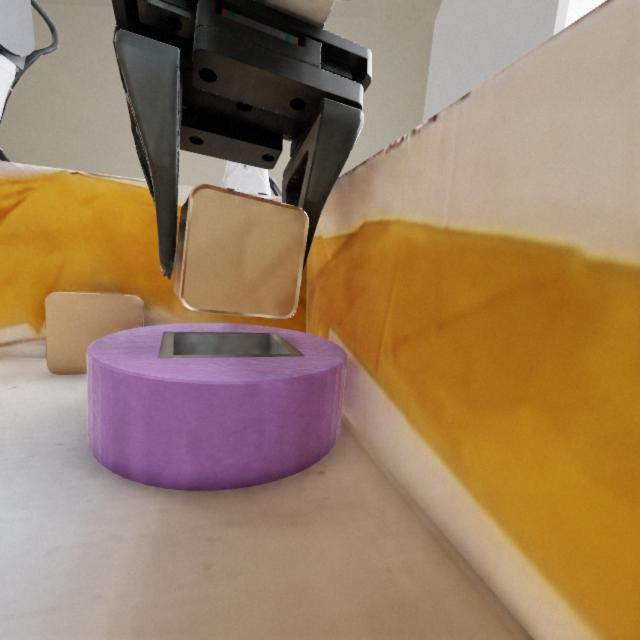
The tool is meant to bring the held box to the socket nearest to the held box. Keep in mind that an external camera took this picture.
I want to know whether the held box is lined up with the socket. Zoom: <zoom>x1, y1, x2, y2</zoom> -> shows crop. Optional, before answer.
<zoom>130, 160, 380, 410</zoom>
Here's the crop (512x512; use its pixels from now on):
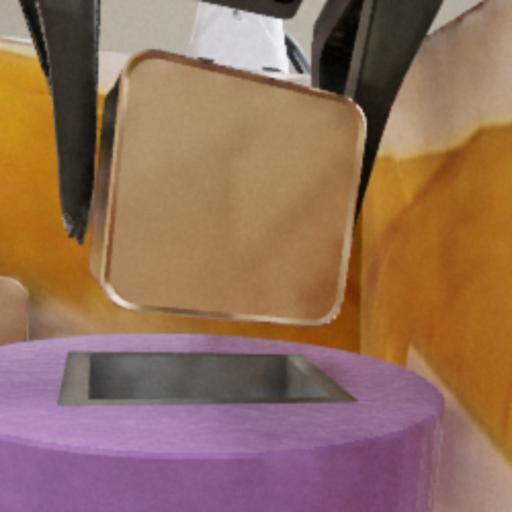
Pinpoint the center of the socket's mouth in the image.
(204, 374)
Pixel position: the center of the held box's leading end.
(207, 309)
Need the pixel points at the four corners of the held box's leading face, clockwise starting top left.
(96, 288), (275, 306), (331, 332), (108, 313)
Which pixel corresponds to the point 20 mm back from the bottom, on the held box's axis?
(218, 215)
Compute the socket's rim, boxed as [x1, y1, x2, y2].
[85, 355, 333, 399]
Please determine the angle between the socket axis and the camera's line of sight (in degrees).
77.1
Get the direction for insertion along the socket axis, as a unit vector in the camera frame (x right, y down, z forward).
[-0.09, 0.99, 0.14]
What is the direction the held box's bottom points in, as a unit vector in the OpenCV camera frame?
[-0.14, 0.98, 0.11]
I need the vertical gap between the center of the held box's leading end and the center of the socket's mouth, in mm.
15
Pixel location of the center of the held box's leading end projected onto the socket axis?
(207, 306)
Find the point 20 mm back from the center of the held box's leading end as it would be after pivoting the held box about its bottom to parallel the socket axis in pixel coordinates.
(212, 215)
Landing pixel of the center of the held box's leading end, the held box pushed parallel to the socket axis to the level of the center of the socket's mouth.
(203, 378)
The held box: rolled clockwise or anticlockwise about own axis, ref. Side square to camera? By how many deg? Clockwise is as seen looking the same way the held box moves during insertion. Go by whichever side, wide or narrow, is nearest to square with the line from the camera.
11.6° anticlockwise
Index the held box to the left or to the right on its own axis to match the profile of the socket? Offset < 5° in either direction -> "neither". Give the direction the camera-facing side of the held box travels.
neither
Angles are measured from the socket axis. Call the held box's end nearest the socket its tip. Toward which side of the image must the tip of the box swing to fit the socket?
Right
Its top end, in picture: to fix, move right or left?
left
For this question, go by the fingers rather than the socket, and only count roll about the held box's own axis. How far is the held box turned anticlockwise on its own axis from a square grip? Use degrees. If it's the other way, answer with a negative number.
+4.5
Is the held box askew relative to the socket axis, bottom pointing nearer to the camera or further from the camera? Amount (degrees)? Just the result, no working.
1.3° nearer
